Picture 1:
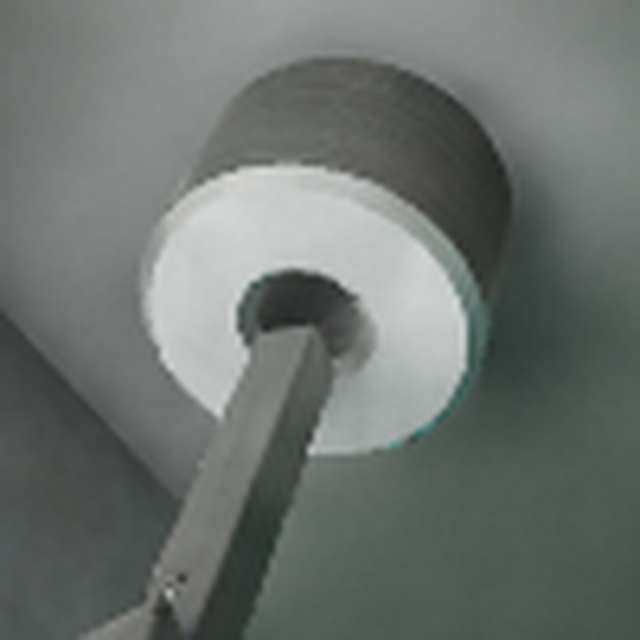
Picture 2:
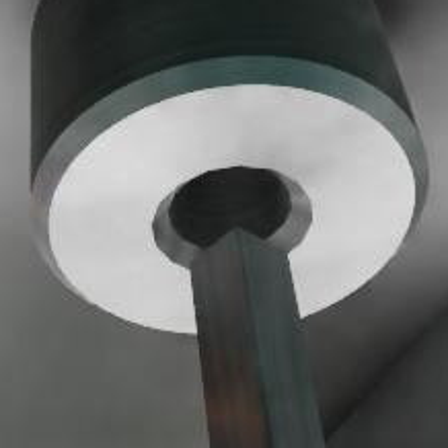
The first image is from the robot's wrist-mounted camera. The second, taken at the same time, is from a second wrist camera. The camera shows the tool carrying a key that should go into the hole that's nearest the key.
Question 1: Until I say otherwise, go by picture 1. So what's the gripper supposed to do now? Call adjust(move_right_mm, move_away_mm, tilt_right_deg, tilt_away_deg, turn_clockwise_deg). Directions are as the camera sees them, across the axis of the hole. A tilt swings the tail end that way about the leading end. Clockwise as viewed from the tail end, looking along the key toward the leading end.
adjust(-0.2, 0.0, 1, 0, 0)
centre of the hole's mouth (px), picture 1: (305, 327)
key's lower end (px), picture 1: (298, 352)
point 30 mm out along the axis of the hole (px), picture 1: (242, 495)
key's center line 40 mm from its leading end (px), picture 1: (201, 596)
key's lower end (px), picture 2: (237, 256)
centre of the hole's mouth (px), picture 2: (232, 223)
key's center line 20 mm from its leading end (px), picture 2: (263, 421)
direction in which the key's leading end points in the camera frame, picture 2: [-0.07, -0.71, 0.70]
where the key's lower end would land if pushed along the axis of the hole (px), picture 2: (232, 221)
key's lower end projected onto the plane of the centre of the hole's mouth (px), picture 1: (307, 327)
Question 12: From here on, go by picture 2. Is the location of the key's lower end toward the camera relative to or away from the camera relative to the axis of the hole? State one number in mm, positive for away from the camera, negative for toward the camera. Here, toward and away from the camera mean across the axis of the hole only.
0
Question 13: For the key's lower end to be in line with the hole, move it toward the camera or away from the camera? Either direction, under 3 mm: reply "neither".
neither
